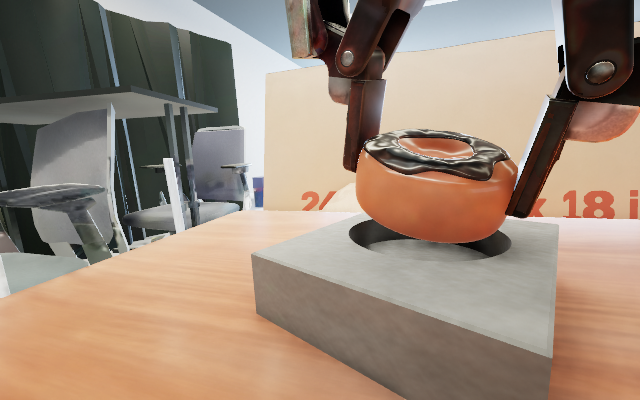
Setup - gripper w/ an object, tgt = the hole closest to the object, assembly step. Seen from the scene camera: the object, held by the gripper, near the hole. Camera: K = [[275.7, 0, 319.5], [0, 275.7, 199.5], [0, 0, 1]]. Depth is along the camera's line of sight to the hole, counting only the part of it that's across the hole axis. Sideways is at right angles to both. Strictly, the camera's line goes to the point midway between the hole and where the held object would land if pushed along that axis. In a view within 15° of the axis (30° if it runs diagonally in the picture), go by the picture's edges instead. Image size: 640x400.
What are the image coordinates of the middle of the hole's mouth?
(422, 232)
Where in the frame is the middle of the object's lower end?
(423, 203)
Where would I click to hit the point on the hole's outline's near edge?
(421, 260)
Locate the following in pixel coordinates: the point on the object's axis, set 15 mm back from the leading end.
(430, 171)
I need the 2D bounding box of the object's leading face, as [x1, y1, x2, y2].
[356, 175, 499, 245]
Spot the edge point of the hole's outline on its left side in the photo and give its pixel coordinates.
(350, 228)
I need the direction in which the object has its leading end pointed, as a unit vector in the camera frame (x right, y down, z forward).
[-0.03, 0.87, 0.49]
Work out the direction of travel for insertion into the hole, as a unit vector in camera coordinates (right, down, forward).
[0.05, 0.98, 0.17]
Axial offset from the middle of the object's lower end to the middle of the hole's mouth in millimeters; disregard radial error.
13 mm
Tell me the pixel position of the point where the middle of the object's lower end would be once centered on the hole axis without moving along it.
(422, 203)
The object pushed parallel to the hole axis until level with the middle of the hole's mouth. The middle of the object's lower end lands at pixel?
(422, 232)
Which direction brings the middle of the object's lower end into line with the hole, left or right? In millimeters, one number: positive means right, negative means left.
0
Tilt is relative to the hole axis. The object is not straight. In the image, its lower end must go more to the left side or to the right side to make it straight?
right
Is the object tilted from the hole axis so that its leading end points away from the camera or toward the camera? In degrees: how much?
17° away
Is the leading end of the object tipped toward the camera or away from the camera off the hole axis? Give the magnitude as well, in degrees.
17° away
